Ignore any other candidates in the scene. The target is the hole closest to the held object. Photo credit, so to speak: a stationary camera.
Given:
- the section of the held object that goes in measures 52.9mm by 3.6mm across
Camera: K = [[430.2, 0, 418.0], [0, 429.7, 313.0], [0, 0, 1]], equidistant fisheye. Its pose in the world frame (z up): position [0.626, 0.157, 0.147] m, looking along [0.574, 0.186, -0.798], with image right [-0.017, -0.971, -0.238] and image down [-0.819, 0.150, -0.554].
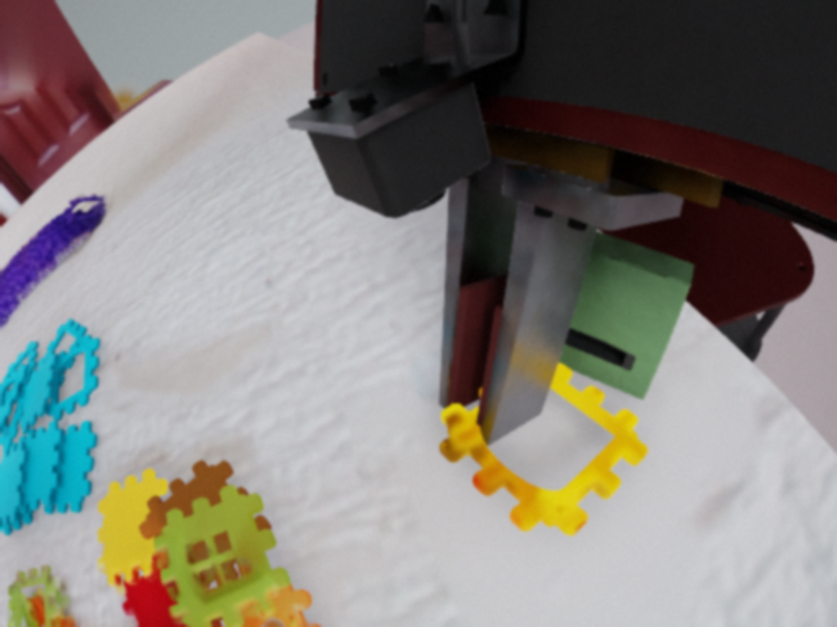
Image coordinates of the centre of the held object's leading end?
(598, 391)
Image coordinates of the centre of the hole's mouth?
(548, 328)
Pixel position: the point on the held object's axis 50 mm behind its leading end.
(490, 481)
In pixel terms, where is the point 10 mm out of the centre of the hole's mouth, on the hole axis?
(536, 343)
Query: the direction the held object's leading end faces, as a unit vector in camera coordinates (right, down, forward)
[0.79, -0.38, 0.47]
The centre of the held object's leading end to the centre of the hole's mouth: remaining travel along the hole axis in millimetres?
6.5 mm
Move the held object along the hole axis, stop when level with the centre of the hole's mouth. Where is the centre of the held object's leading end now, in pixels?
(603, 380)
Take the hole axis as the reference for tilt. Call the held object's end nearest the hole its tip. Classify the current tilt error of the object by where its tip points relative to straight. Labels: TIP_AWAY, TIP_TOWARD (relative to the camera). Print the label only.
TIP_TOWARD
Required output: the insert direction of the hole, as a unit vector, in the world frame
[0.75, -0.53, -0.41]
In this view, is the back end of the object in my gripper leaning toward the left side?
Yes
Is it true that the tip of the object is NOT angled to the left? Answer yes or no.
yes
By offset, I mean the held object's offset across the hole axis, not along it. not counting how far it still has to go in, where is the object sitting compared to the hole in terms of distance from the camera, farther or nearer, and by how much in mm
farther, 6.3 mm
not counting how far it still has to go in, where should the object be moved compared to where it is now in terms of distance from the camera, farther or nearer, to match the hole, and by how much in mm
nearer, 6.3 mm
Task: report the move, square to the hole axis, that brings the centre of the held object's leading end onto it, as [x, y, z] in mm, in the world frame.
[17.5, 16.7, 10.3]
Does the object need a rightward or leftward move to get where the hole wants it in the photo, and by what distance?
Leftward, 25.5 mm
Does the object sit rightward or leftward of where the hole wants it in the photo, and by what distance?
Rightward, 25.5 mm
